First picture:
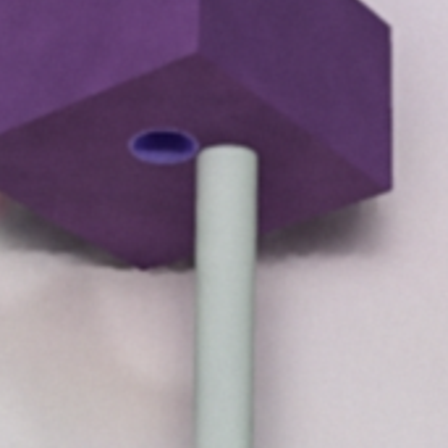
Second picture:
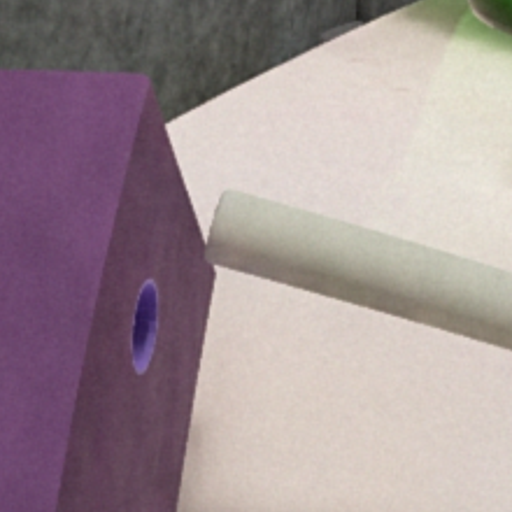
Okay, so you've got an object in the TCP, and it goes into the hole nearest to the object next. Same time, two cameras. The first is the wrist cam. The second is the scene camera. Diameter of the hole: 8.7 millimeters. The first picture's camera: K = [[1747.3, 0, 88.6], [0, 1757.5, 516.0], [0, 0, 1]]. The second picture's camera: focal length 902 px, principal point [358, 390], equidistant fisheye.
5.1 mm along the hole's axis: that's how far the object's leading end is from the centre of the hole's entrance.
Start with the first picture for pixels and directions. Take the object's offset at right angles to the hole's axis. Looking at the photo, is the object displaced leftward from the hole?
No

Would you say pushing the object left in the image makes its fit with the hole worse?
No

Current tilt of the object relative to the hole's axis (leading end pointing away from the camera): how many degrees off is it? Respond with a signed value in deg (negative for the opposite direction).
-12

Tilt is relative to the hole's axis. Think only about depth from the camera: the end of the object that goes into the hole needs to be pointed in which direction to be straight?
Away from the camera

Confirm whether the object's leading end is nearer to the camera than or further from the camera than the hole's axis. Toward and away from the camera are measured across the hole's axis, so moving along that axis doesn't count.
nearer

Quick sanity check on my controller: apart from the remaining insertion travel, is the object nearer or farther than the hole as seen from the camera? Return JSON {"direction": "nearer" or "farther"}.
{"direction": "nearer"}
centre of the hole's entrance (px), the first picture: [163, 146]
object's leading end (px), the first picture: [227, 153]
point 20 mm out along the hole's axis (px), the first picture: [159, 278]
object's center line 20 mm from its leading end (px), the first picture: [224, 301]
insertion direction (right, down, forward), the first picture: [0.04, -0.95, 0.29]
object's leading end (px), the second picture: [214, 224]
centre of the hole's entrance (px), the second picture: [145, 326]
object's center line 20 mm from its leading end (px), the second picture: [401, 278]
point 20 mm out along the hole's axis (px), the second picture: [344, 348]
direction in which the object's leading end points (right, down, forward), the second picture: [-0.96, -0.27, -0.11]
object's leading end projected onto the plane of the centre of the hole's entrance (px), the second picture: [165, 220]
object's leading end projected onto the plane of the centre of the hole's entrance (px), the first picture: [227, 119]
